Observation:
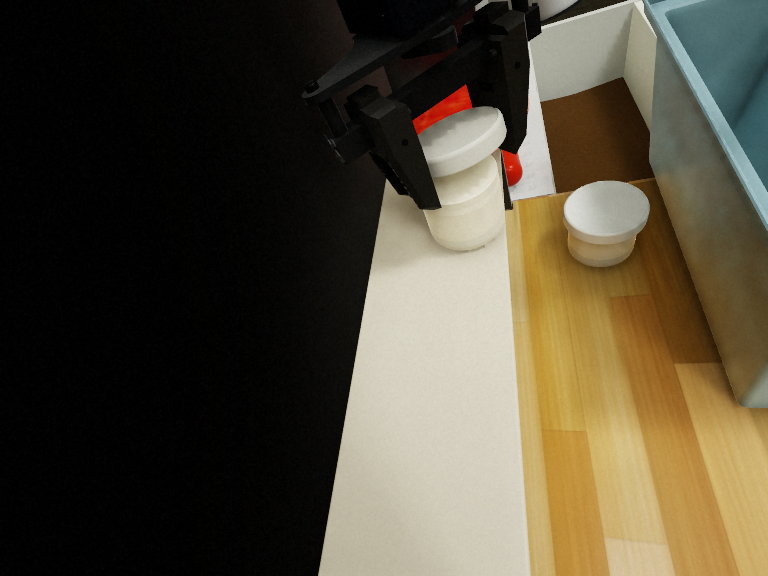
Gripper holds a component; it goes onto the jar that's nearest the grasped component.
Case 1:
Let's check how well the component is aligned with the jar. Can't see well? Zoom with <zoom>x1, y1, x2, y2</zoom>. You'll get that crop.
<zoom>340, 80, 510, 250</zoom>
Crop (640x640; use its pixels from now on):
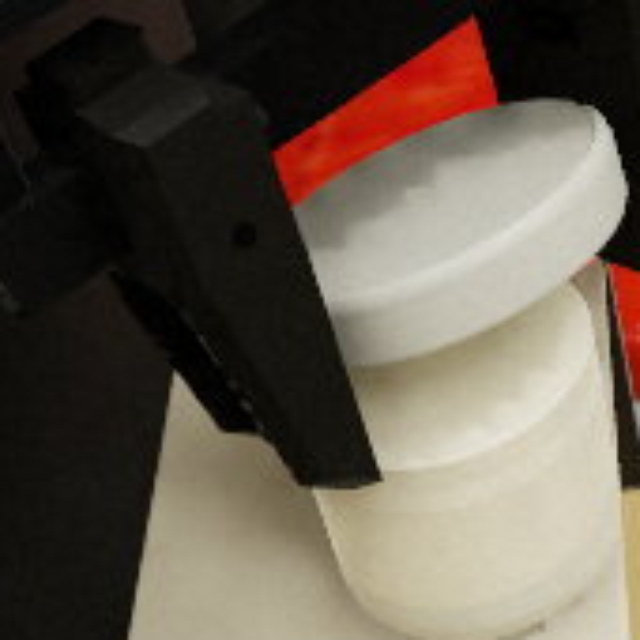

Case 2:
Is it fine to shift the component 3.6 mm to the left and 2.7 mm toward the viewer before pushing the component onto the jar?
Not yet. Swing the component's top 6° to the right and 13° toward the viewer, pivoting on its leading end. Then make that move, and guide it straight on.
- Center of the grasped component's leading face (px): (441,263)
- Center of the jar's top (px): (432,354)
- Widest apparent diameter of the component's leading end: 388 px
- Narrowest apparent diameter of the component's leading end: 146 px
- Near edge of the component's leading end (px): (456,344)
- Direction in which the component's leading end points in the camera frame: [0.44, 0.69, 0.58]
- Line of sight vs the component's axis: 67°
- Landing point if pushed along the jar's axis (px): (457,333)
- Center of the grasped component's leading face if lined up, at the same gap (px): (415,285)
